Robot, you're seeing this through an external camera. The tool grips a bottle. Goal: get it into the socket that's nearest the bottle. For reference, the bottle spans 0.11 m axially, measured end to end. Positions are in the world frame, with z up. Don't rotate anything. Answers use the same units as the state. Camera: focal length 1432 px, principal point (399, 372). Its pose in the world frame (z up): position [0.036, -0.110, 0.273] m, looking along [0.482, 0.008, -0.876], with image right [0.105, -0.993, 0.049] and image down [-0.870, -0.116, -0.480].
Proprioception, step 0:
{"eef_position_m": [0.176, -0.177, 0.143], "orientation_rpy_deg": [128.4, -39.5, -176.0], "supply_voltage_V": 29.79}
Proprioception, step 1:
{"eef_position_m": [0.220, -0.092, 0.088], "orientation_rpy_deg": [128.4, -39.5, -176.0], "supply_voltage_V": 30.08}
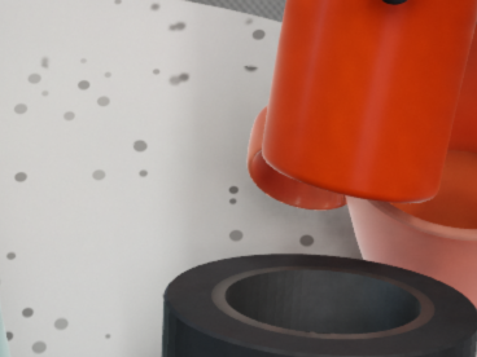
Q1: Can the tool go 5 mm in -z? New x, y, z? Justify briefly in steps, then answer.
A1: Now at [0.220, -0.092, 0.088]
Move by [0.000, 0.000, -0.005]
x: 0.220 + 0.000 = 0.220
y: -0.092 + 0.000 = -0.092
z: 0.088 - 0.005 = 0.083
Answer: [0.220, -0.092, 0.083]
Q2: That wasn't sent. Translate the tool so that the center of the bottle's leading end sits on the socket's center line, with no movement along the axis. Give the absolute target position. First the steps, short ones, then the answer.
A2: Now at [0.220, -0.092, 0.088]
Move by [-0.013, 0.002, 0.011]
x: 0.220 - 0.013 = 0.207
y: -0.092 + 0.002 = -0.090
z: 0.088 + 0.011 = 0.099
Answer: [0.207, -0.090, 0.099]
